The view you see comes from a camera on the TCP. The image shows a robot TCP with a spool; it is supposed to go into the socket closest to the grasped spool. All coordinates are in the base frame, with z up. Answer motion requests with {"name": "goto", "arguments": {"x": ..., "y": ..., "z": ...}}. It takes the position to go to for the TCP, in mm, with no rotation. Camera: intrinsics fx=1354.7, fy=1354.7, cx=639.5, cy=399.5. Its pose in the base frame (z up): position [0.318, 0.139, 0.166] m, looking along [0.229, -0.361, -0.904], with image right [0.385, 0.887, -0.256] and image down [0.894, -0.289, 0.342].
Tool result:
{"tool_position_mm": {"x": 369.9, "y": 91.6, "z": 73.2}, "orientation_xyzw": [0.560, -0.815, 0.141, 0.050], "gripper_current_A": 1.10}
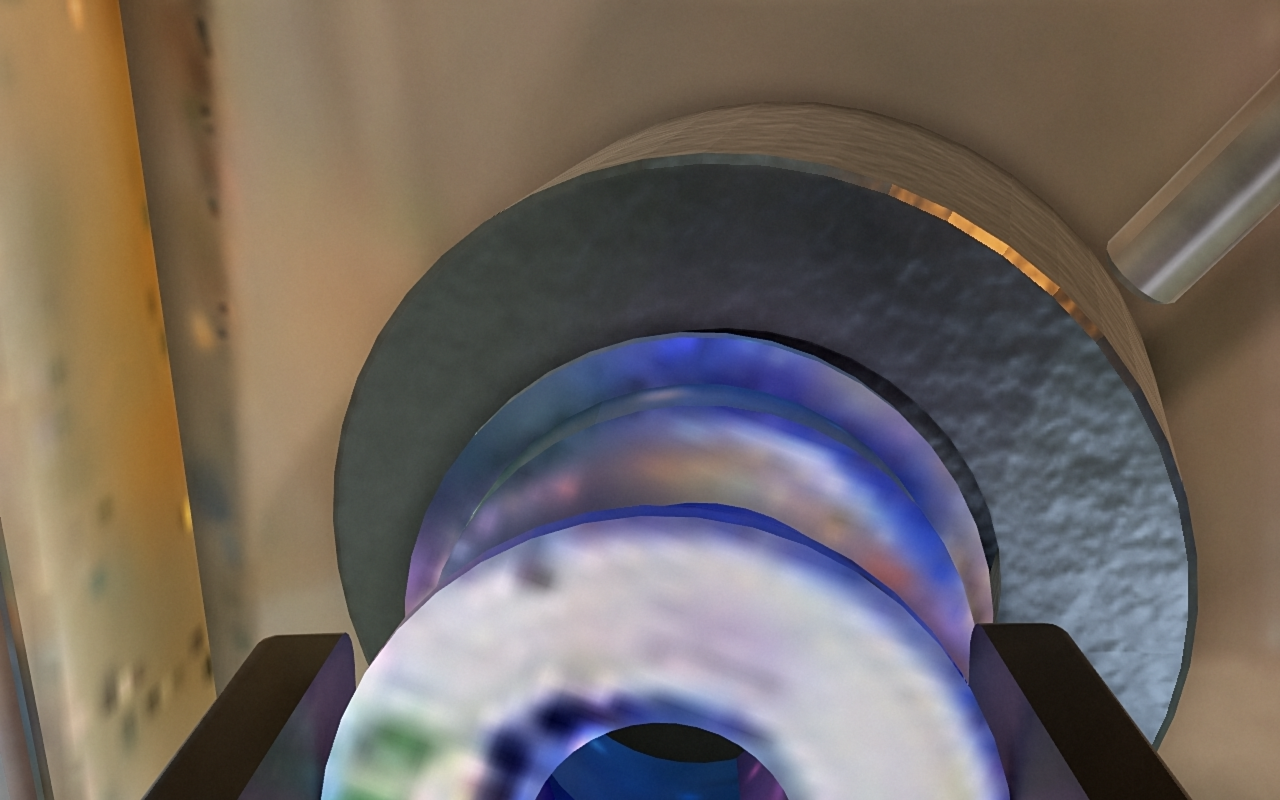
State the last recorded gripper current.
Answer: 1.10 A
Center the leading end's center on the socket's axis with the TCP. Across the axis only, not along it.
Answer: {"name": "goto", "arguments": {"x": 374.8, "y": 90.0, "z": 73.2}}
